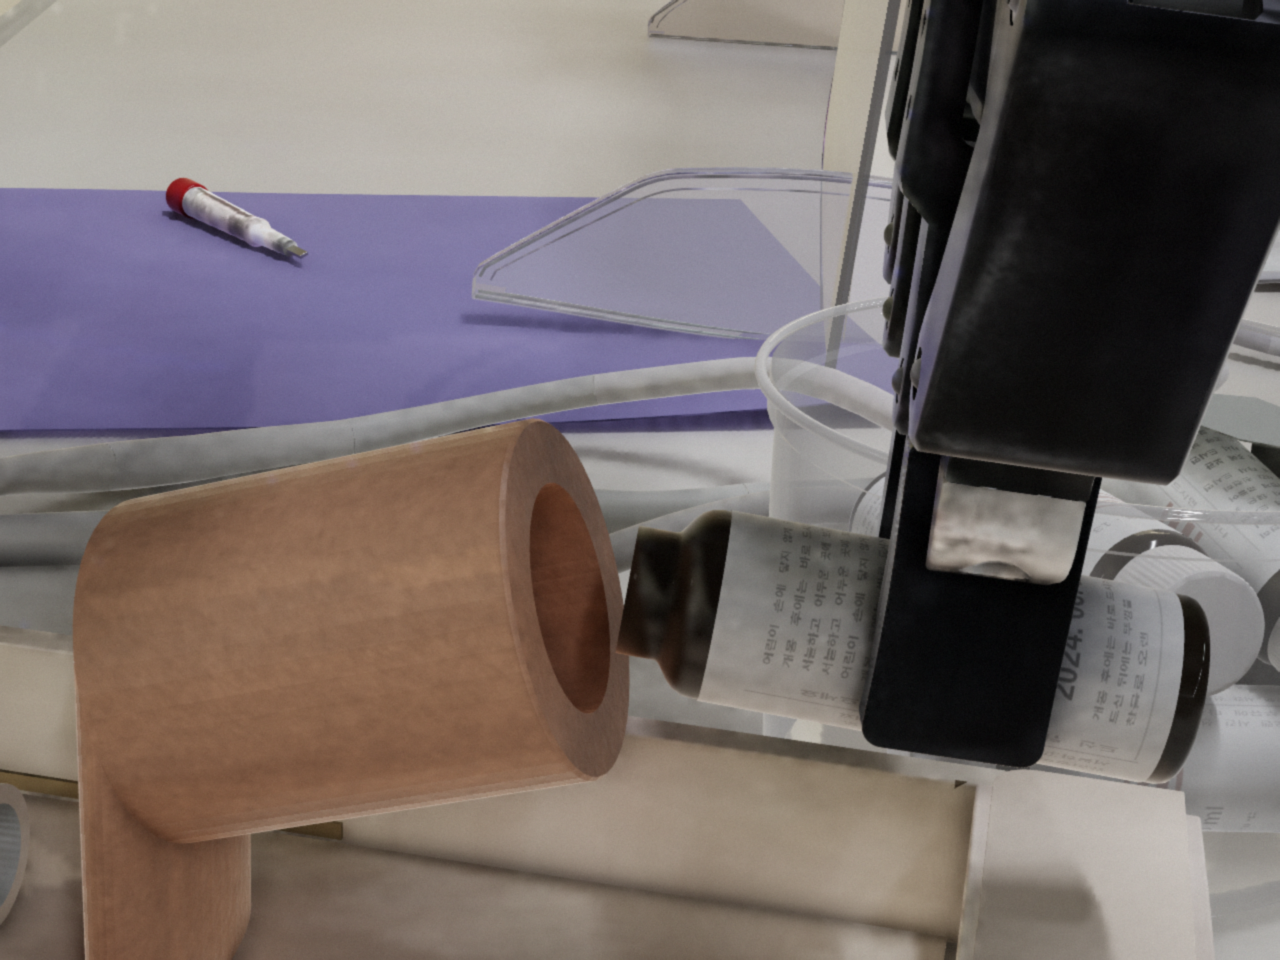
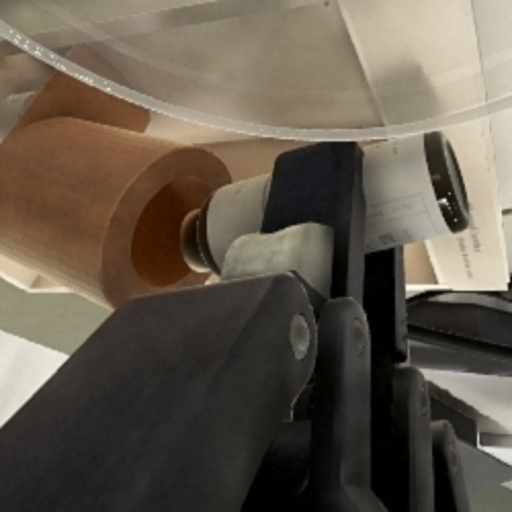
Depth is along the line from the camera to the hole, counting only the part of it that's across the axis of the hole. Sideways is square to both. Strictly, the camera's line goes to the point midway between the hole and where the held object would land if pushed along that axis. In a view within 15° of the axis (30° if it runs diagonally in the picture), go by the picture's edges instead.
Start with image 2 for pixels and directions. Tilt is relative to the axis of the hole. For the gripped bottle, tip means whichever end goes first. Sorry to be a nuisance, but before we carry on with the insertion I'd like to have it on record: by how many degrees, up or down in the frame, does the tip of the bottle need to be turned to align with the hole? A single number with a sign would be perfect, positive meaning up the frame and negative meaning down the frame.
+26°
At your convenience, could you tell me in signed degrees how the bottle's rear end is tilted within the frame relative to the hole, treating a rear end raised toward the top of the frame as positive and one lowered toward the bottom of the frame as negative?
+26°
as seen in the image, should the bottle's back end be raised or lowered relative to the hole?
it should be lowered.
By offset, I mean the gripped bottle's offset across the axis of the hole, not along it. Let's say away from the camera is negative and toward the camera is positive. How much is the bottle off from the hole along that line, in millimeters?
-1.0 mm
